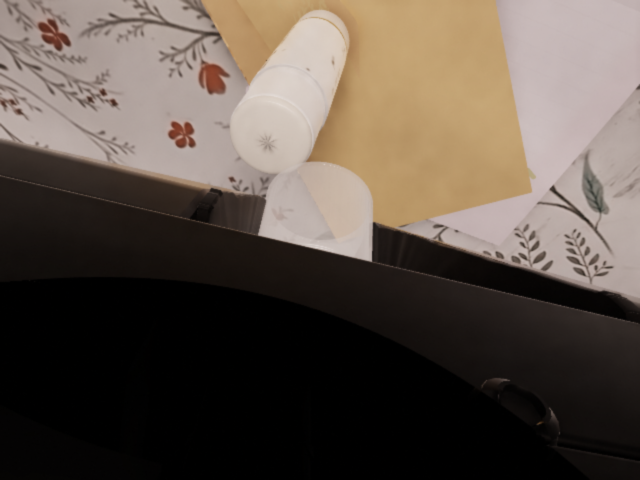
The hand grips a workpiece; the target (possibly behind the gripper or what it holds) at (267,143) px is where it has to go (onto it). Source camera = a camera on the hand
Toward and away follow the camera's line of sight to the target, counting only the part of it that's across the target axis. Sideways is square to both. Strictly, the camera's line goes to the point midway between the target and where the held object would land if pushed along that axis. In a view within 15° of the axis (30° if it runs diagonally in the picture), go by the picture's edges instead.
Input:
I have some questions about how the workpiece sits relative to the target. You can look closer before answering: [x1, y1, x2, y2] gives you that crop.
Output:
[200, 60, 510, 370]
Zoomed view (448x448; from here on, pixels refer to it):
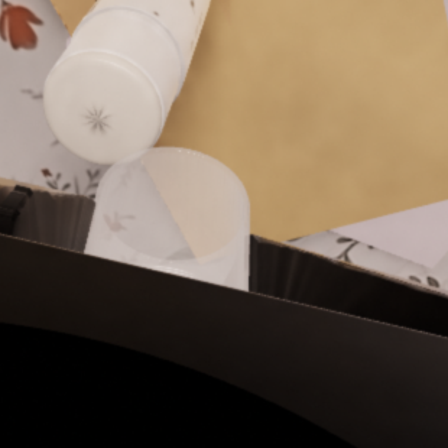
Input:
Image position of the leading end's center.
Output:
[172, 209]
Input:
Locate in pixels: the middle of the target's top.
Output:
[98, 120]
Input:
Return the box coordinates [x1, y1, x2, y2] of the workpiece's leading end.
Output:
[96, 146, 249, 262]
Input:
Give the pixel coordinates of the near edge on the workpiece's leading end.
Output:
[200, 151]
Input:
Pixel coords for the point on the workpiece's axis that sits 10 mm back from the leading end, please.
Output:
[167, 251]
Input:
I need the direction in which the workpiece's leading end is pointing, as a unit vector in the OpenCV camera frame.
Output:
[0.08, -0.73, 0.68]
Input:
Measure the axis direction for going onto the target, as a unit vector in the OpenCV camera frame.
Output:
[0.16, -0.65, 0.74]
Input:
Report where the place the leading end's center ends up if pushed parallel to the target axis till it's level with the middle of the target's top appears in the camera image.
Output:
[185, 161]
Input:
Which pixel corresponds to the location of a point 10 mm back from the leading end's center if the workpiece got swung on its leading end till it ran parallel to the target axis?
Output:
[162, 247]
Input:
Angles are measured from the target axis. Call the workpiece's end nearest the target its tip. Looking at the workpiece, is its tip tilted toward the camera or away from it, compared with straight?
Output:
toward
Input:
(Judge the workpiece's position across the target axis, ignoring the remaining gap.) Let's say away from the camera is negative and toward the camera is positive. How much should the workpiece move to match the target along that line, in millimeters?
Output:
+1.1 mm
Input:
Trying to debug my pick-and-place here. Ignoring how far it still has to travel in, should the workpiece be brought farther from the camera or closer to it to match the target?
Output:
Closer
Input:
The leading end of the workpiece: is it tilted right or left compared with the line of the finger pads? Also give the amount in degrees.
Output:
0°
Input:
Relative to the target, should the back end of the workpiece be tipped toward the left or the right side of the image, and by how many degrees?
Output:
Toward the left side, 6 degrees
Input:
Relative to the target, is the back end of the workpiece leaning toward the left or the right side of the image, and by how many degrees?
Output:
Toward the right side, 6 degrees
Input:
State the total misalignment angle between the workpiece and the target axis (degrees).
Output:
7
